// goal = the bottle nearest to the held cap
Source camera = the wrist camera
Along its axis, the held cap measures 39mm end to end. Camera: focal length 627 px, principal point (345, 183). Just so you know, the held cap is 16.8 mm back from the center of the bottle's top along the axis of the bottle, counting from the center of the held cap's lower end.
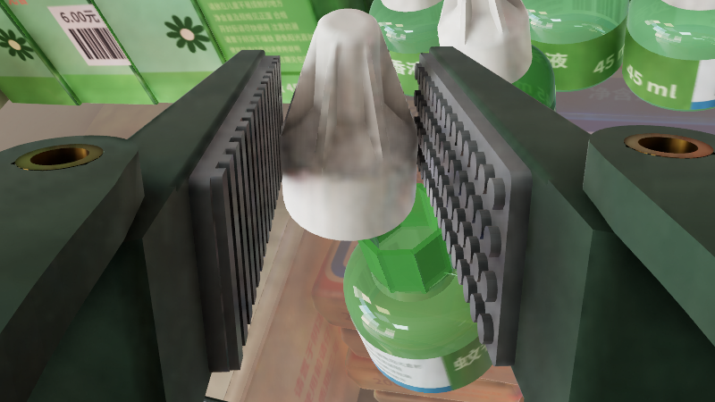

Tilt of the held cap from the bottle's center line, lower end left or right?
Left
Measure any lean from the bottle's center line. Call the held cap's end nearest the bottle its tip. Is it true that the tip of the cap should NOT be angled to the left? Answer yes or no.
yes
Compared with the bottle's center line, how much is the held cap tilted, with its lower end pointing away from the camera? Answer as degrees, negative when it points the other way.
-1
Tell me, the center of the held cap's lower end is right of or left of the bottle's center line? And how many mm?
8 mm left
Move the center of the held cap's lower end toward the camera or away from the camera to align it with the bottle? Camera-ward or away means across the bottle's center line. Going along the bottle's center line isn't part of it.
Away
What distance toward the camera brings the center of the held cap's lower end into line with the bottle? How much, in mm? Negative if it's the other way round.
-3
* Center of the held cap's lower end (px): (349, 191)
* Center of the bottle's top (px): (399, 217)
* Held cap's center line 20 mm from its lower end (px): (348, 114)
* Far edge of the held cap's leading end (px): (335, 149)
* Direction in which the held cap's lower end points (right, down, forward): [0.01, 0.72, 0.70]
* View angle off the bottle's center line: 39°
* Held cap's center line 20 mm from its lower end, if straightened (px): (322, 122)
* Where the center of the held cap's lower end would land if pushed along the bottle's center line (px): (367, 238)
